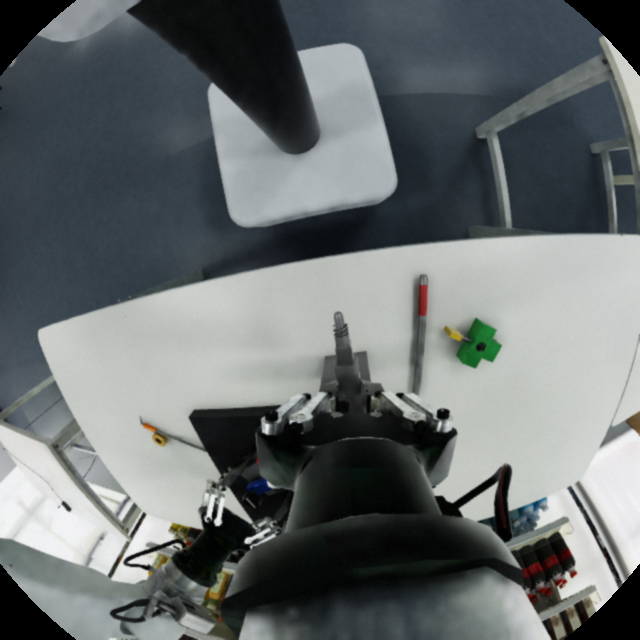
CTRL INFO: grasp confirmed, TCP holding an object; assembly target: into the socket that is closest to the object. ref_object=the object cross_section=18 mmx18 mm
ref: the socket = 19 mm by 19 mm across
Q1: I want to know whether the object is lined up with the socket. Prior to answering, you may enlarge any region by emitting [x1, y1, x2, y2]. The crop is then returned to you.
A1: [290, 300, 430, 440]
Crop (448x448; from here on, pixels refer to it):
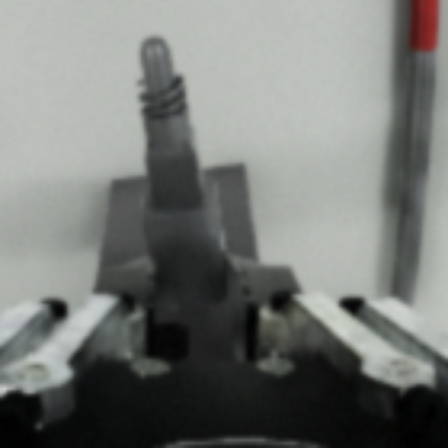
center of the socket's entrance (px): (152, 345)
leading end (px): (193, 286)
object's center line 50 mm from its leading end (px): (165, 117)
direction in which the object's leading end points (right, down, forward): [0.18, 0.91, 0.38]
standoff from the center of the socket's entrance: 12.5 mm
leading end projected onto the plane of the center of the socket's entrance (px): (199, 324)
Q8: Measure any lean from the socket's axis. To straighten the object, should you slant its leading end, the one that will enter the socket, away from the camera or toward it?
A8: toward
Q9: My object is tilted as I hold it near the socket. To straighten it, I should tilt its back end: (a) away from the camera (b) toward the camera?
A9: a
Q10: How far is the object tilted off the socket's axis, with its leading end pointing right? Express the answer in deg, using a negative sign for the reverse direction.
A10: 0.7
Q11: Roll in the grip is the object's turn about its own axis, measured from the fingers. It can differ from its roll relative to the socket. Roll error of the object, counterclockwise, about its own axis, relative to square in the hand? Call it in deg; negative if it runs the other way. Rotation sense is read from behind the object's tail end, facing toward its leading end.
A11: -1.5
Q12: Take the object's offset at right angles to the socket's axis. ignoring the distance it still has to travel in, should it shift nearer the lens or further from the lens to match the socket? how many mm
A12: nearer the lens, 5.7 mm
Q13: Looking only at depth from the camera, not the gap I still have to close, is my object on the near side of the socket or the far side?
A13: It's on the far side.
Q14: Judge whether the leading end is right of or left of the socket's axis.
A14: right
